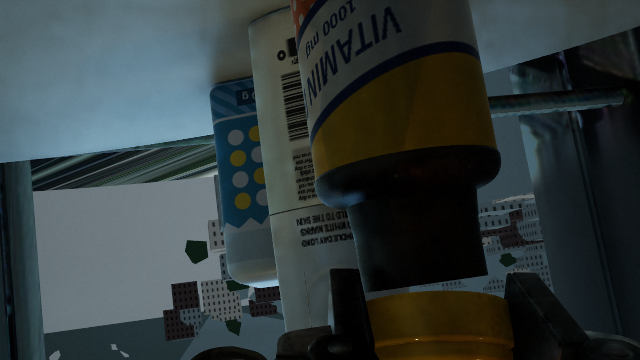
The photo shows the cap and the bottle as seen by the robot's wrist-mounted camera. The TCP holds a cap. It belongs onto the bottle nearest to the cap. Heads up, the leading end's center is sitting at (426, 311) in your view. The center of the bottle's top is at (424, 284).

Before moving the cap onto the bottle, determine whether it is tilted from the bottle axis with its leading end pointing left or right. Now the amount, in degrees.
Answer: right, 4 degrees

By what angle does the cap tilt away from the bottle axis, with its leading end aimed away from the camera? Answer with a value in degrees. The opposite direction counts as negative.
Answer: 15

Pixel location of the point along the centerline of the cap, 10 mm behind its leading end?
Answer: (430, 352)

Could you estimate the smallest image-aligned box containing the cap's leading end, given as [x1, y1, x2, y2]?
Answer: [346, 290, 509, 328]

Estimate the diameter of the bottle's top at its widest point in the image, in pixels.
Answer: 128 px

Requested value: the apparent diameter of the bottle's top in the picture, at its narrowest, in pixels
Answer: 2 px

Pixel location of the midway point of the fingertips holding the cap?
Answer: (428, 307)

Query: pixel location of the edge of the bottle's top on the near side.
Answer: (424, 284)

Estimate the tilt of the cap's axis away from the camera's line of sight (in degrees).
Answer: 77 degrees

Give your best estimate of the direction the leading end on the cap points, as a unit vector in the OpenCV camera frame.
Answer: [-0.02, -0.91, 0.41]

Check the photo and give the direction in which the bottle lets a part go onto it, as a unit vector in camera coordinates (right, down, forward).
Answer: [-0.14, -0.98, 0.16]

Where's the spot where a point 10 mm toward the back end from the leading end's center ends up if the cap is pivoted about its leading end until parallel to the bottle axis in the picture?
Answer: (433, 352)

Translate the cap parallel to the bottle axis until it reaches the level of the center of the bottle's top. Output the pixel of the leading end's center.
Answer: (422, 285)
